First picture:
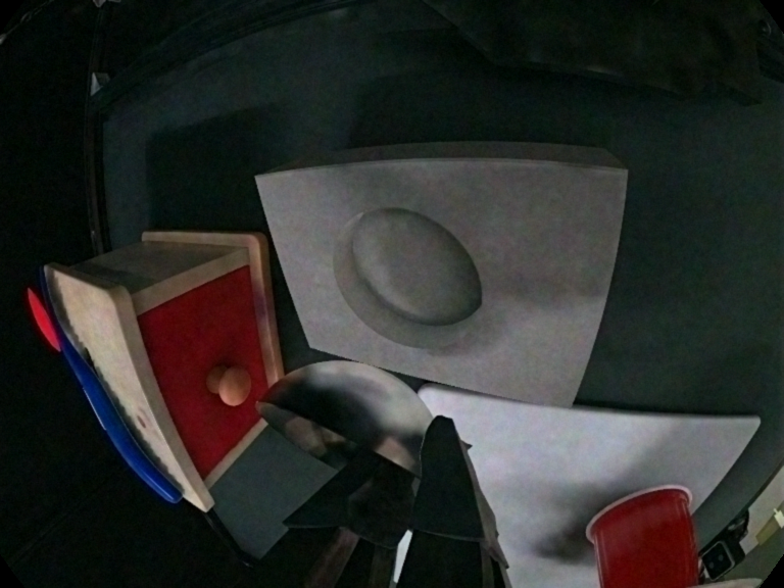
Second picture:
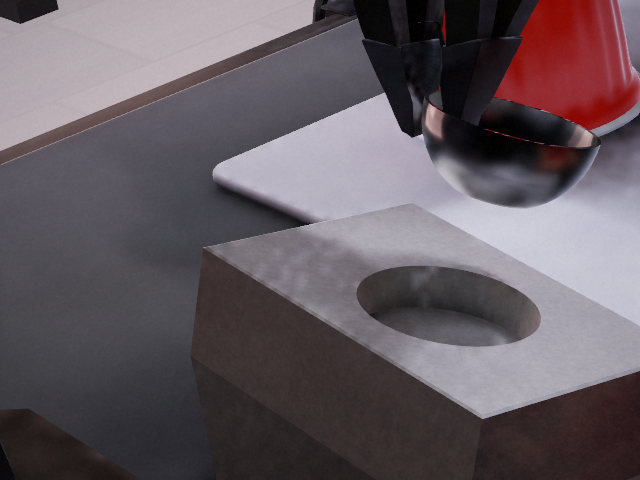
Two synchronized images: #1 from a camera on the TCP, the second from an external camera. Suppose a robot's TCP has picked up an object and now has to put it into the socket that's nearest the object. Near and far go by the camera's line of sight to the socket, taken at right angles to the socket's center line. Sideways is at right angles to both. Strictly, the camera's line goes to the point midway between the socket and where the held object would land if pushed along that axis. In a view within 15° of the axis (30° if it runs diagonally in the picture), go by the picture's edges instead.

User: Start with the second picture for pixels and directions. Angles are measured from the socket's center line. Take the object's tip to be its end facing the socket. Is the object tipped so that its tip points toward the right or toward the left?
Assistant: Its tip points toward the left.

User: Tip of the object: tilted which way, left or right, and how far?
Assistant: 6° to the left

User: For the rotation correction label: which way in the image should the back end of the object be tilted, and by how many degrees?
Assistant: Left, 6°

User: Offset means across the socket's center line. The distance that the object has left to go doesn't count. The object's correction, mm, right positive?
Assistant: -7 mm

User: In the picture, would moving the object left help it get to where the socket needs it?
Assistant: Yes

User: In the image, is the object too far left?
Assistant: No

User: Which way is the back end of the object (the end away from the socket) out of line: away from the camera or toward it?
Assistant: Away from the camera

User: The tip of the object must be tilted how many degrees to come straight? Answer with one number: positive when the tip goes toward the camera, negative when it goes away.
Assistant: -8°

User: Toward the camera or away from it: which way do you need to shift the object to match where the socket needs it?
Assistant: Toward
